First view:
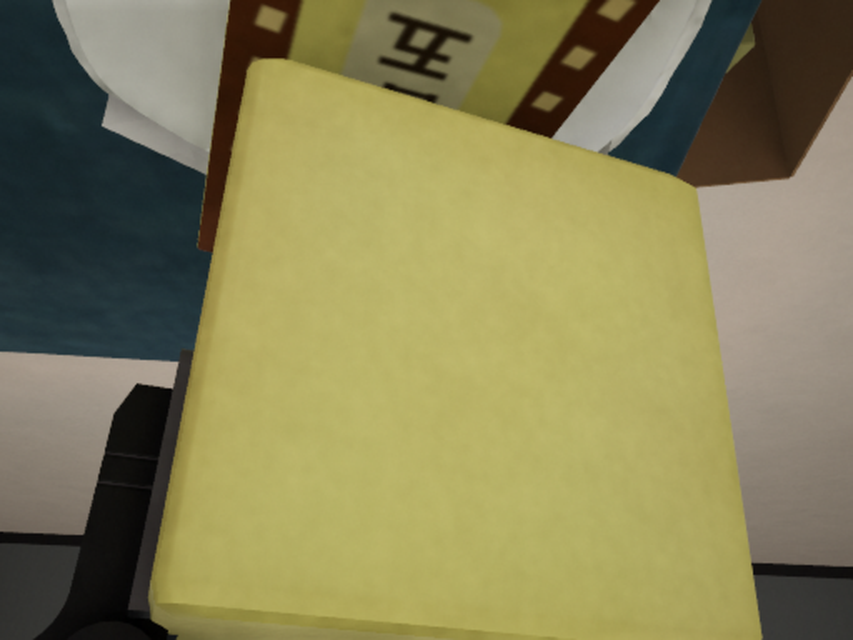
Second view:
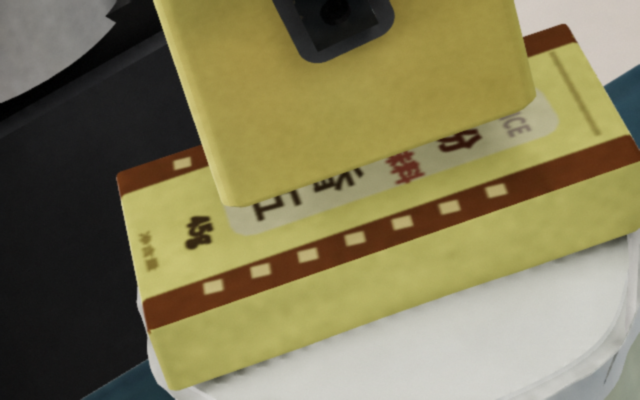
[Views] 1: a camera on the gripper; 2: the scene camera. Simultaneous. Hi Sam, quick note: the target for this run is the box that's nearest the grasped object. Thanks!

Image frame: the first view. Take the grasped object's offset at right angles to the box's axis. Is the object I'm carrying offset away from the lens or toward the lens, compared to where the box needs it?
It's offset away from the lens.
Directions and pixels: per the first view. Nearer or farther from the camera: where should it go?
nearer
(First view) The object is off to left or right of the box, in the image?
Right
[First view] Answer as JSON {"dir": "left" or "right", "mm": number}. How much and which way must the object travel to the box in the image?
{"dir": "left", "mm": 9.3}
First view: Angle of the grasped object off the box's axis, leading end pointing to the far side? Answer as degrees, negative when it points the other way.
0
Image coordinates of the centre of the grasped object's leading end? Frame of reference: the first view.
(419, 238)
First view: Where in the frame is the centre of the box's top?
(378, 134)
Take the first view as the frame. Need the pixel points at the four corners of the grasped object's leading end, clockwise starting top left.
(260, 46), (698, 172), (508, 346), (213, 287)
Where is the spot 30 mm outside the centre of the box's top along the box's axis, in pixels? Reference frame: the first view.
(364, 270)
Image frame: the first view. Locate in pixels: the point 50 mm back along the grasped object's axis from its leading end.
(400, 507)
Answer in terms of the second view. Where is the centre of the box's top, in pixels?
(367, 167)
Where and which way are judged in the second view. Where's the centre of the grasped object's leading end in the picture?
(349, 78)
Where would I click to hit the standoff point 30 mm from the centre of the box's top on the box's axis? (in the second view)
(337, 69)
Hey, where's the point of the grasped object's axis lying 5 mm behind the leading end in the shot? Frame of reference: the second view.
(343, 61)
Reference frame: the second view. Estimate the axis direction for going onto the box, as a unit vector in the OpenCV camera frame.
[0.24, 0.74, 0.62]
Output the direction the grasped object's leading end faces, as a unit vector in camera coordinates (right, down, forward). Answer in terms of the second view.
[0.25, 0.74, 0.63]
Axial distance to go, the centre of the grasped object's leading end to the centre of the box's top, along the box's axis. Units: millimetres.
19.3 mm
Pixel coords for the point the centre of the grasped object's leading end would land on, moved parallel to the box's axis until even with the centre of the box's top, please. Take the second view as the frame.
(367, 139)
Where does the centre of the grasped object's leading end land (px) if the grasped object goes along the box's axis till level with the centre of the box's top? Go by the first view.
(424, 155)
